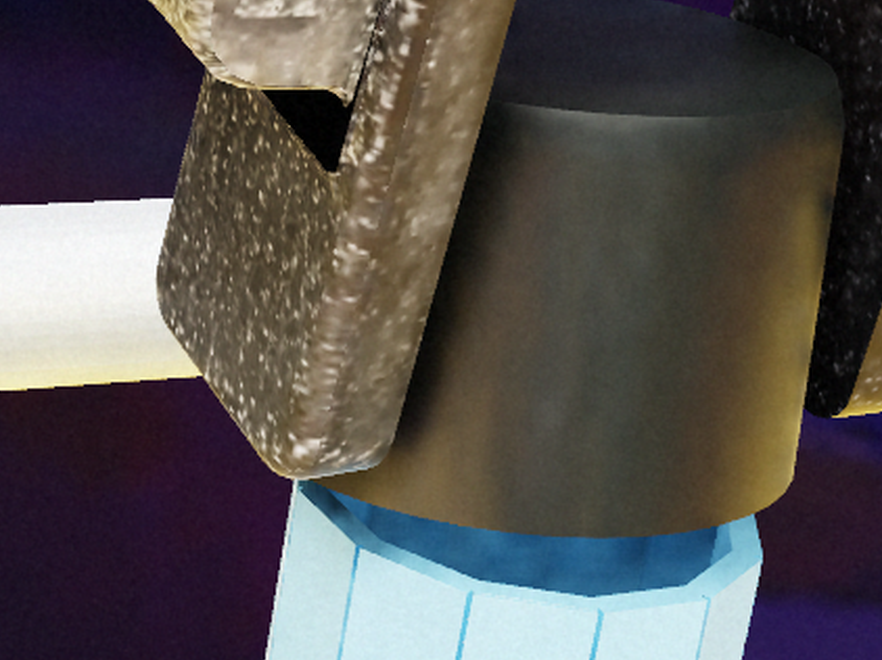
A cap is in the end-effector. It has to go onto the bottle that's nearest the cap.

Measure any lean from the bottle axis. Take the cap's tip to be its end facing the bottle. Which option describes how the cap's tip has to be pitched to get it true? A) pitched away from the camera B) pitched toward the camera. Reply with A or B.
A
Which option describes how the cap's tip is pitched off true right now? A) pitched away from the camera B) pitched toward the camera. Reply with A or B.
B
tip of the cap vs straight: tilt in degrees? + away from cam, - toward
-4.7°
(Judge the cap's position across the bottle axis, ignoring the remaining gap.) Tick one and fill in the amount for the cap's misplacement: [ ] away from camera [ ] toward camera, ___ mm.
Away from camera, 1 mm
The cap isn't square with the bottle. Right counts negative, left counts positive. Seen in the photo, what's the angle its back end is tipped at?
4.1°
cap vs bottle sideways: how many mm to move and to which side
2 mm, right
